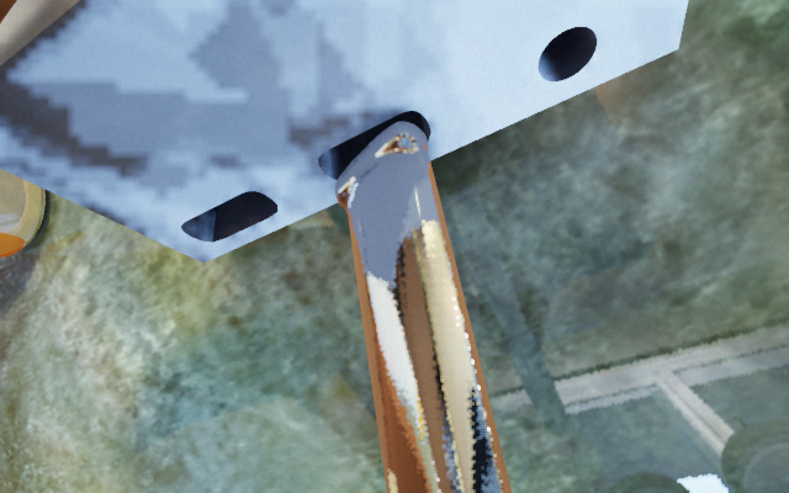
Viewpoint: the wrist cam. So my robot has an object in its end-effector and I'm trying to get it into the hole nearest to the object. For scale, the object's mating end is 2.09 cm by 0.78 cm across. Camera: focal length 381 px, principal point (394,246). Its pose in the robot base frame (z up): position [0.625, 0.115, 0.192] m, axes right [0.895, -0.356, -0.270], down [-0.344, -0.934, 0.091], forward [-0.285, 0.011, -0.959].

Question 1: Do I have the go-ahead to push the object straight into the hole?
Not yet. Twist the object 22° clockwise, as seen from its rear end. Then push it straight in.
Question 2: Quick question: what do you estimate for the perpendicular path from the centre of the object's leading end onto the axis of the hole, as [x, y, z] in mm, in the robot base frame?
[-0.3, 0.0, -0.1]
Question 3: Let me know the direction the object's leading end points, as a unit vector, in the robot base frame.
[0.00, 0.84, -0.55]
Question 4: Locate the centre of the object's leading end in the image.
(376,155)
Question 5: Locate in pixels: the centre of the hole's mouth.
(374,149)
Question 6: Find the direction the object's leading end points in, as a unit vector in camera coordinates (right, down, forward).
[-0.15, -0.83, 0.54]
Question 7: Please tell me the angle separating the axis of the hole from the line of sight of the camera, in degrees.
44
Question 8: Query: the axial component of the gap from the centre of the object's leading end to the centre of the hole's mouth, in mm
1.9
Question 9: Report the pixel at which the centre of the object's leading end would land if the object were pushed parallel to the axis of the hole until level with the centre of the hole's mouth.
(375,148)
